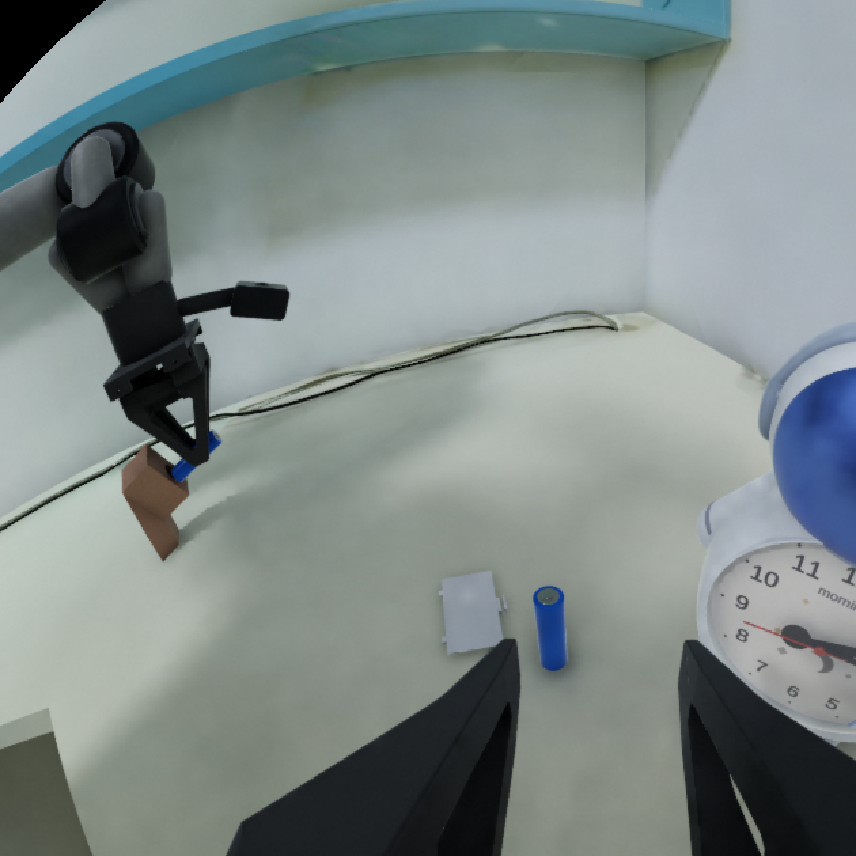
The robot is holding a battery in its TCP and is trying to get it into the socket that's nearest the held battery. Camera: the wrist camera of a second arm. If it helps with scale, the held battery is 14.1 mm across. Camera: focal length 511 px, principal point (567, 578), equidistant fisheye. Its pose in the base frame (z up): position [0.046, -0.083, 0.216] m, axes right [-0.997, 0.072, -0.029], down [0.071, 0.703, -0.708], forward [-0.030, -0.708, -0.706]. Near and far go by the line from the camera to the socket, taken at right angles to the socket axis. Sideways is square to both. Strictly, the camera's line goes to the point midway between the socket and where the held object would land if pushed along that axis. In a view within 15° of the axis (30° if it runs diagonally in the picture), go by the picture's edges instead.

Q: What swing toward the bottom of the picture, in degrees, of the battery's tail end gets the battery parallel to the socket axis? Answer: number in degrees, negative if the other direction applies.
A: 1
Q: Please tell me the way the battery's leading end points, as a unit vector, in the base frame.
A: [0.84, 0.43, -0.34]
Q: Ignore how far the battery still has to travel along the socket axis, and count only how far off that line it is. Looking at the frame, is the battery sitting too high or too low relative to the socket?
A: Too low
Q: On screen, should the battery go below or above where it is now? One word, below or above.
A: above
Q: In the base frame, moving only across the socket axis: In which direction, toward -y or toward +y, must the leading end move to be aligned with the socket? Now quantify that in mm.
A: Hard to tell from this view: somewhere between 12.0 mm -y and 1.0 mm +y. I'd look again from closer, or from another side.
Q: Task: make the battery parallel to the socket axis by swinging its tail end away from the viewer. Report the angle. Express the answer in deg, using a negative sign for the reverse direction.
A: 0
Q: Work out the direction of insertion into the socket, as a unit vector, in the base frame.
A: [0.84, 0.42, -0.33]
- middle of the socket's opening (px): (171, 472)
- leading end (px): (176, 476)
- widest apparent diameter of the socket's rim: 17 px
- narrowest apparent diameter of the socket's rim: 7 px
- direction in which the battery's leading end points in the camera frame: [-0.79, 0.60, -0.09]
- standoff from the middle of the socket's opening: 1.6 mm
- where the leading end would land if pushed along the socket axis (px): (174, 477)
